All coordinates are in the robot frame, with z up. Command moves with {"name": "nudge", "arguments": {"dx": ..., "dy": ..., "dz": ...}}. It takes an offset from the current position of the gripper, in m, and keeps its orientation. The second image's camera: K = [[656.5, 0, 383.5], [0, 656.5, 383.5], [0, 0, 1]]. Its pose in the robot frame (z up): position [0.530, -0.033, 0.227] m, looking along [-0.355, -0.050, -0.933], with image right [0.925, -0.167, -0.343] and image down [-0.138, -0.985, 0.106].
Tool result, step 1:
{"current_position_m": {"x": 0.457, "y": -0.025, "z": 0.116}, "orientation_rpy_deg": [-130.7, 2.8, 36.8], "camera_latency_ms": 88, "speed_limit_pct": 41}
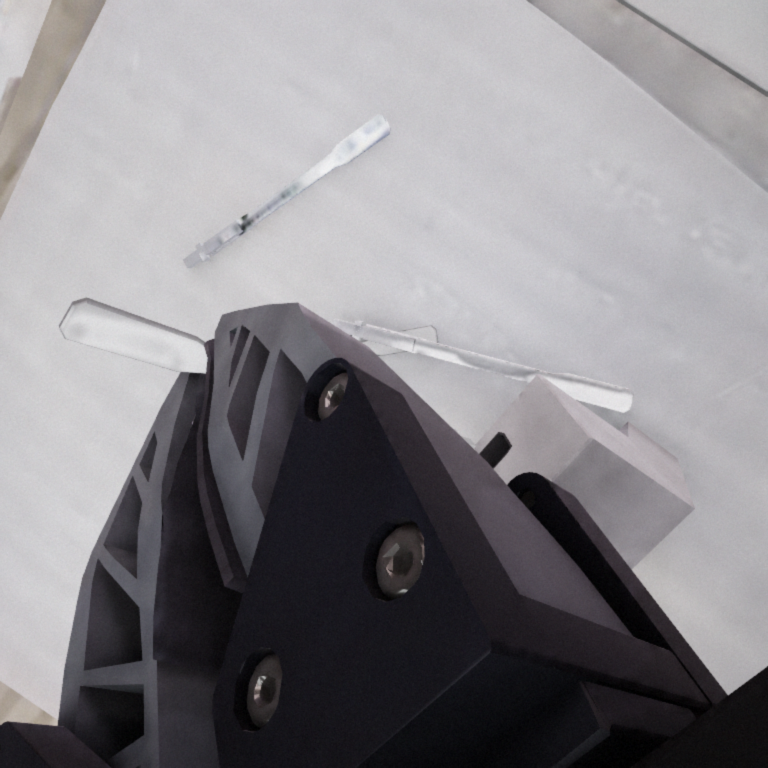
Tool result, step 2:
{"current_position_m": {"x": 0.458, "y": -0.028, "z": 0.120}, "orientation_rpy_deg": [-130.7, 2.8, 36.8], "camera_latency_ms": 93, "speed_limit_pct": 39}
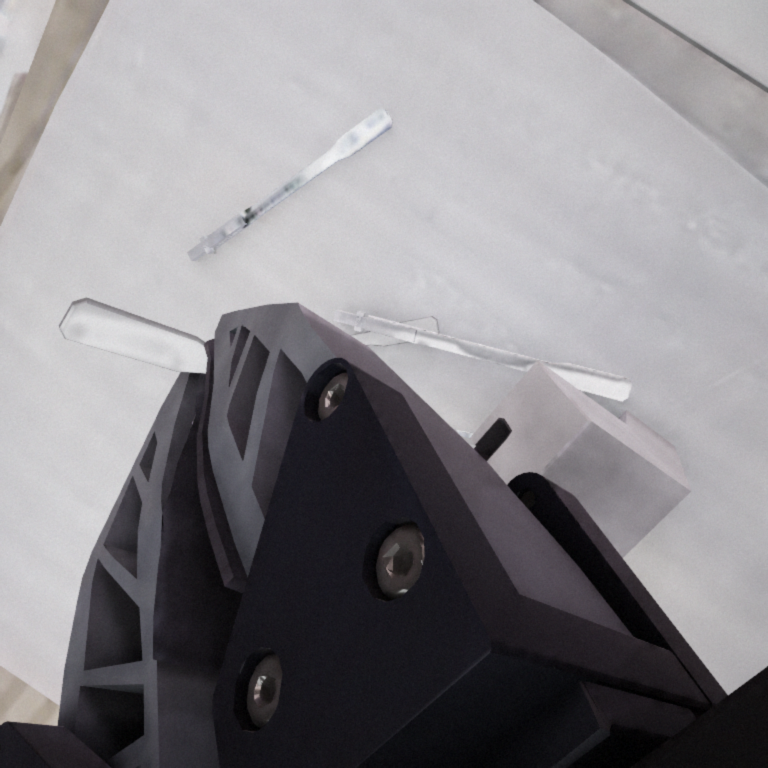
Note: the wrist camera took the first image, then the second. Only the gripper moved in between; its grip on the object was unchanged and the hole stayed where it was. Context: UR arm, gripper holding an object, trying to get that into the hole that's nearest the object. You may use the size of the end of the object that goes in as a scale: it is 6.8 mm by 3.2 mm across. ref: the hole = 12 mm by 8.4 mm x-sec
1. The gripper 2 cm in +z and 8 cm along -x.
{"name": "nudge", "arguments": {"dx": -0.080, "dy": 0.000, "dz": 0.020}}
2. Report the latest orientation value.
[-130.7, 2.8, 36.8]
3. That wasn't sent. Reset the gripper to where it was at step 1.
{"name": "nudge", "arguments": {"dx": -0.001, "dy": 0.003, "dz": -0.004}}
